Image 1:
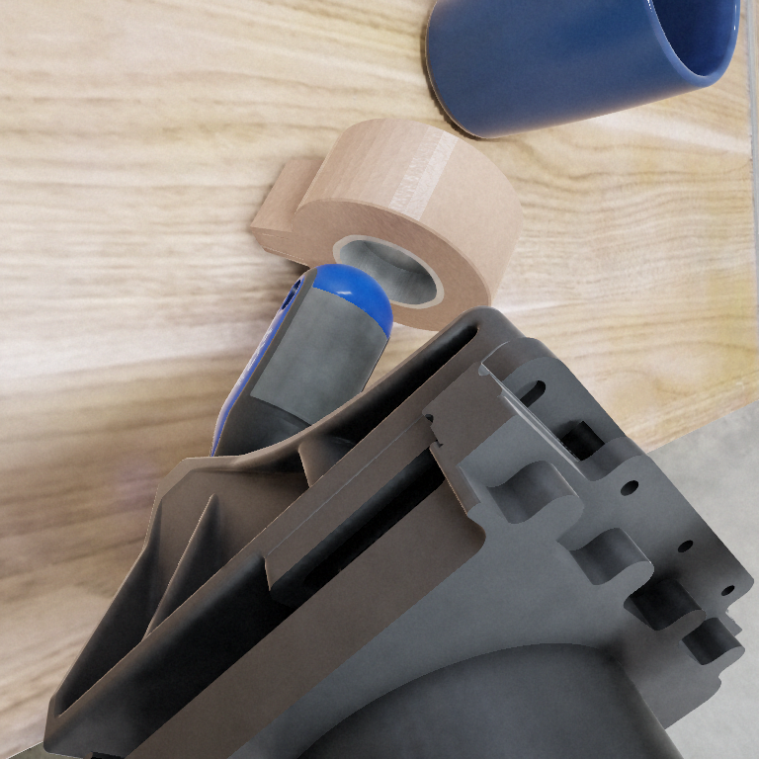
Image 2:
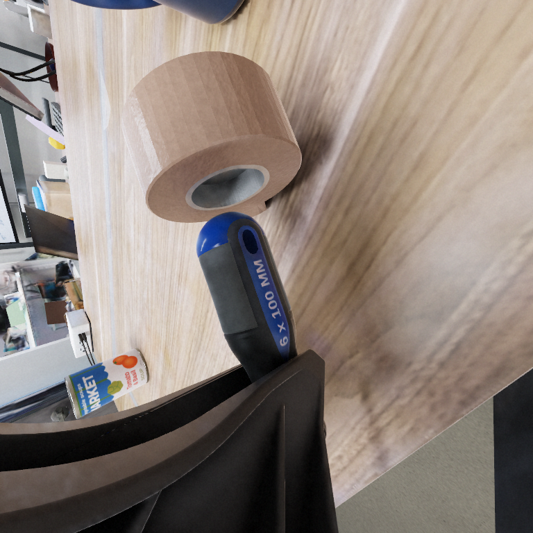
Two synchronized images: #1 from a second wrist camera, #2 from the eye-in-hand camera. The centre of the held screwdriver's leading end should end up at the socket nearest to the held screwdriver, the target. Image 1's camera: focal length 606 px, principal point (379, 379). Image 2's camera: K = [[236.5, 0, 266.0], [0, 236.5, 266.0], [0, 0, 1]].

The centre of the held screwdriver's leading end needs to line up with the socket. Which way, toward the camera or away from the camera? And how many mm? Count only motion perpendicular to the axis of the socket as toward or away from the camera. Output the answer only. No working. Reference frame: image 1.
Away, 5.8 mm
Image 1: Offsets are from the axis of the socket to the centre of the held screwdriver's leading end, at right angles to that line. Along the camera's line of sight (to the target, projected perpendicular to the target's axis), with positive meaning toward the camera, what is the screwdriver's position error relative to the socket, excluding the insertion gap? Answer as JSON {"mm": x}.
{"mm": 5.8}
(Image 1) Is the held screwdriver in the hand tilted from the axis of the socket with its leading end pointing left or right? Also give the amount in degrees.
Right, 2°
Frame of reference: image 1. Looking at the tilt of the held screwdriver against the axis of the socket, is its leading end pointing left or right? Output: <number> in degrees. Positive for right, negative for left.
2
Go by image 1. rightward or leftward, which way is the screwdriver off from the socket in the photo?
leftward
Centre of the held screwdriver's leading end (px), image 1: (360, 278)
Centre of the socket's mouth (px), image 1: (387, 274)
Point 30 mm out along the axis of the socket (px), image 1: (350, 351)
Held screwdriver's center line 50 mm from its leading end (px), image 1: (285, 415)
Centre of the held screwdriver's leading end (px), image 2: (222, 216)
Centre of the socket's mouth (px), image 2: (229, 190)
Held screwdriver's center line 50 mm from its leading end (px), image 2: (256, 315)
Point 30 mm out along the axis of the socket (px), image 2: (251, 251)
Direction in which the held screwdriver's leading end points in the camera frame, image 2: [-0.33, -0.94, 0.05]
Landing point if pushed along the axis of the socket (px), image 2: (216, 200)
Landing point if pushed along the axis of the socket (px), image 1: (370, 256)
